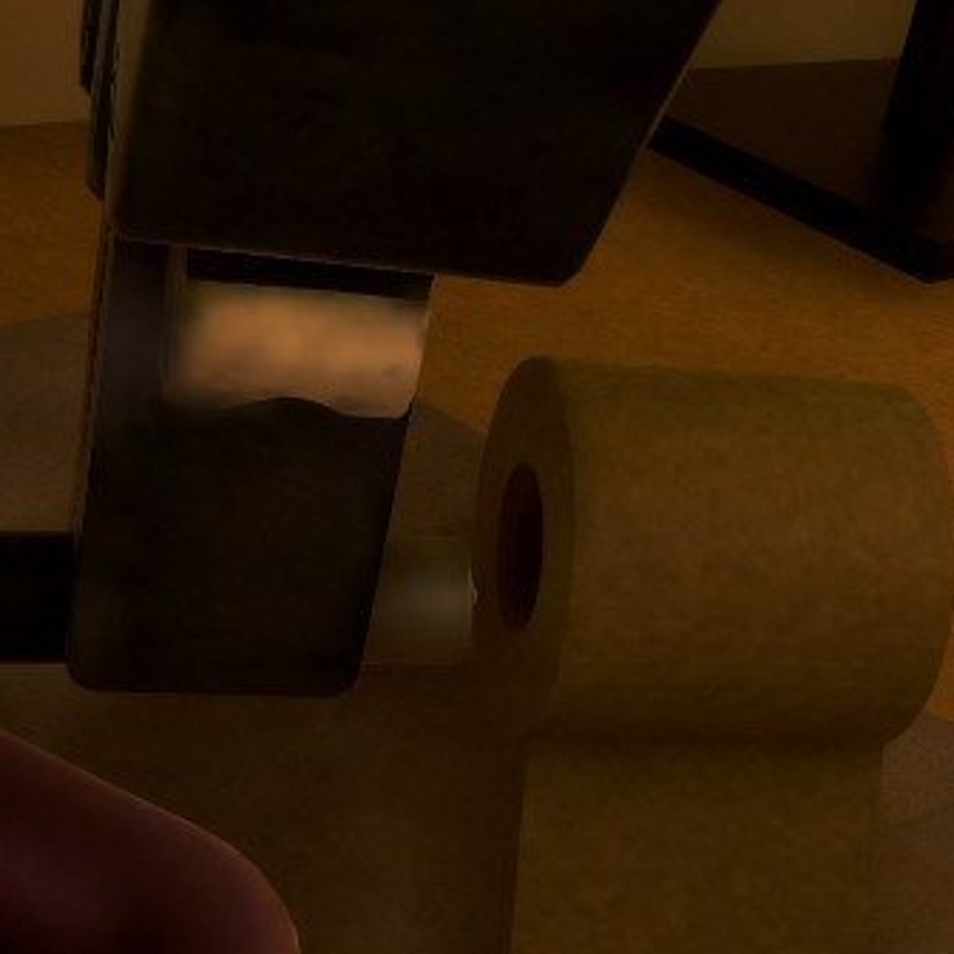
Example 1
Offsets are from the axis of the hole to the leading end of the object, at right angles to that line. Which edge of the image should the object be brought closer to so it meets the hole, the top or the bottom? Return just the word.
top
